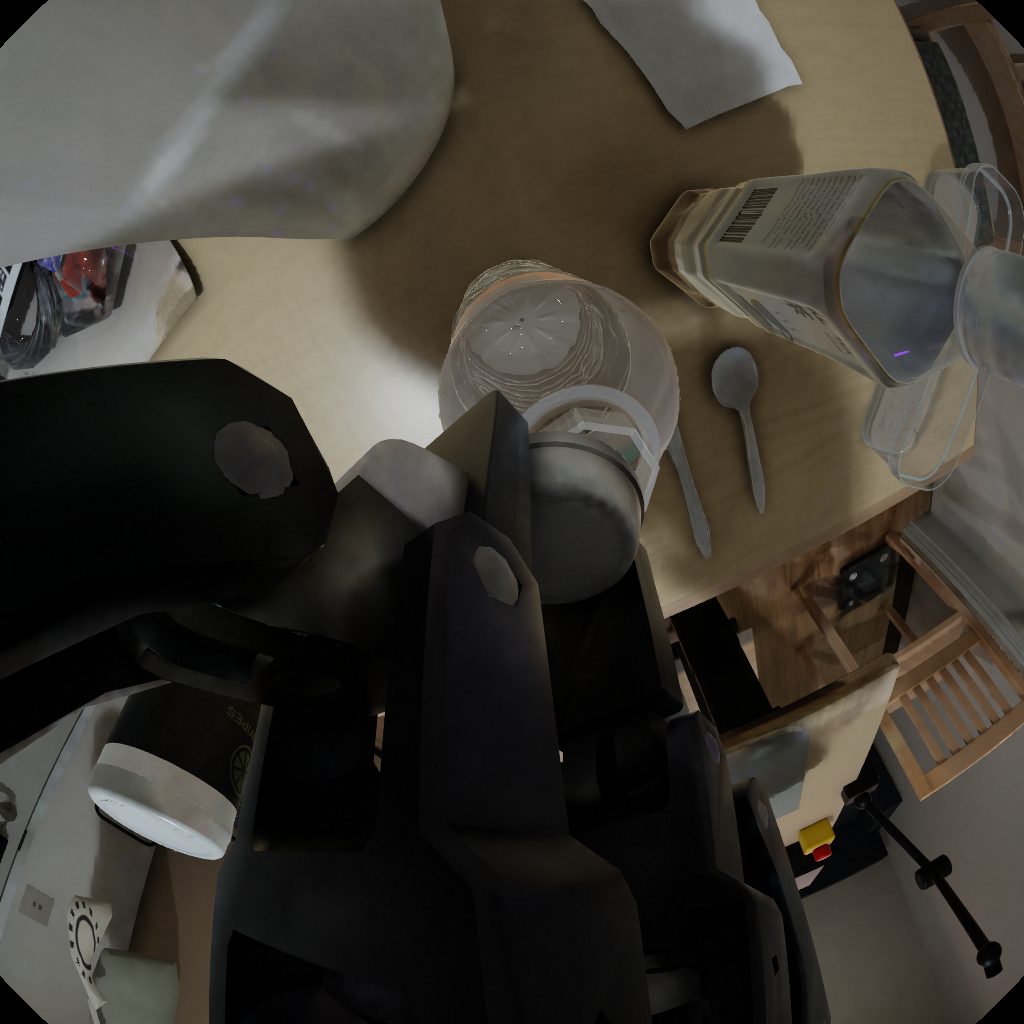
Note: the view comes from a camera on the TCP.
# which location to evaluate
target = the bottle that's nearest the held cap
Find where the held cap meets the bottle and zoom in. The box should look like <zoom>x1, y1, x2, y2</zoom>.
<zoom>360, 320, 710, 670</zoom>
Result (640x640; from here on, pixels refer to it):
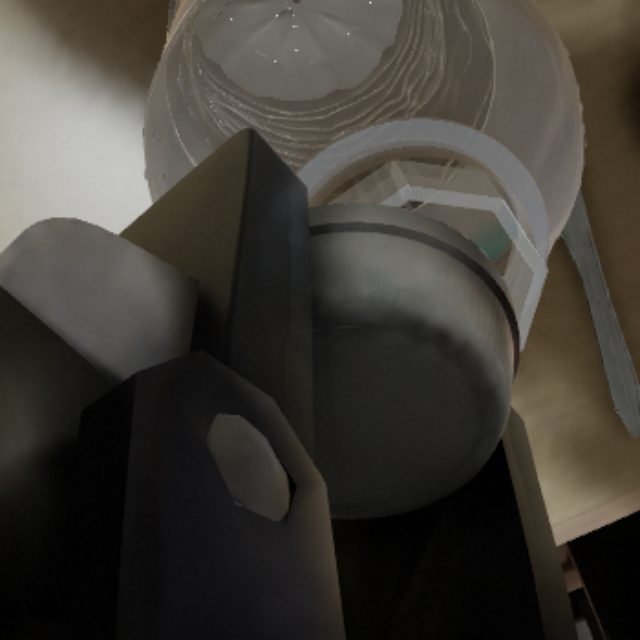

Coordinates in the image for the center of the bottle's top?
[429, 299]

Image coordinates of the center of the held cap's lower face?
[353, 340]

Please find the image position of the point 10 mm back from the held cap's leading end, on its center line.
[352, 415]

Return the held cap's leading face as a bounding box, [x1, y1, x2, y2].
[193, 201, 515, 450]

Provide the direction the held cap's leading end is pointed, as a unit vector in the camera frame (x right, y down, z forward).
[0.08, -0.64, 0.76]

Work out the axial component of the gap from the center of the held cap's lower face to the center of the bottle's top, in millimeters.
5.1

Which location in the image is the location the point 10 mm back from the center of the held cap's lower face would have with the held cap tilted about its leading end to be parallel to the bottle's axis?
[368, 402]

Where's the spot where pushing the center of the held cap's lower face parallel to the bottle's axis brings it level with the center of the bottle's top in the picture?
[347, 313]

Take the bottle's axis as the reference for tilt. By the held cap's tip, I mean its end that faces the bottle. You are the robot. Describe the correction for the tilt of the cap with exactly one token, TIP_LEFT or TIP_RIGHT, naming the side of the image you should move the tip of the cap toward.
TIP_LEFT

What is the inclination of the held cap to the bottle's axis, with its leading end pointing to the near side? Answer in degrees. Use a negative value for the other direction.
5

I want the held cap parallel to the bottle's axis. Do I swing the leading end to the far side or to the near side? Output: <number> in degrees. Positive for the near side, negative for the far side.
-5

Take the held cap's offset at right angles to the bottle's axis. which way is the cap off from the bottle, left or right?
left
